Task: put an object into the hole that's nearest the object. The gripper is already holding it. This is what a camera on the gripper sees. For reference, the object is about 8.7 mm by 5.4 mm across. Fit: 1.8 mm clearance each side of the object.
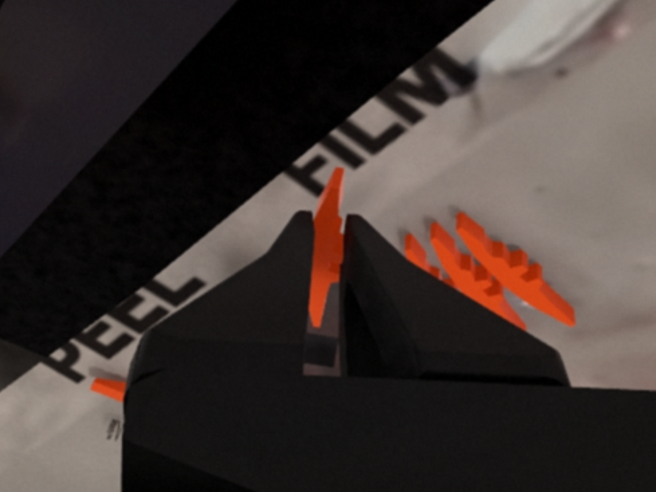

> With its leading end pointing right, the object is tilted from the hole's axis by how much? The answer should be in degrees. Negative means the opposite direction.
0
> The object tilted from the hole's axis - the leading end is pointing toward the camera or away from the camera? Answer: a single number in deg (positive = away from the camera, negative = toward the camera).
4
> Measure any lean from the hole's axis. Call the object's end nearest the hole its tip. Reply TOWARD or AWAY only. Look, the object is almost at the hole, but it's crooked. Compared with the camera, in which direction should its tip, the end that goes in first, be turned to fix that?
TOWARD
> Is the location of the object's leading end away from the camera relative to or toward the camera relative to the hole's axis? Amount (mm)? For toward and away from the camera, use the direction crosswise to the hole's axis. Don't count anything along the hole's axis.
Toward, 2.0 mm
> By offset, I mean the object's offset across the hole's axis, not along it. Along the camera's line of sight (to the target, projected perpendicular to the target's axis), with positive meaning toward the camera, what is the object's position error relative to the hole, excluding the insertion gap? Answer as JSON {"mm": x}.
{"mm": 2.0}
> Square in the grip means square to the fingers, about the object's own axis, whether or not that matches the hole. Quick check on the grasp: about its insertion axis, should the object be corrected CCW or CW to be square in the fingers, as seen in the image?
CCW
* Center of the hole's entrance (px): [311, 348]
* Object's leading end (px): [317, 317]
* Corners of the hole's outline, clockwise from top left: [289, 329], [338, 337], [333, 367], [283, 359]
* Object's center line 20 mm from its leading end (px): [326, 266]
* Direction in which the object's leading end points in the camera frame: [-0.15, 0.62, 0.77]
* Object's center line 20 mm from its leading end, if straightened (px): [327, 261]
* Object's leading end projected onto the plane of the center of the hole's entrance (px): [311, 355]
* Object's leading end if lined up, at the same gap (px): [317, 309]
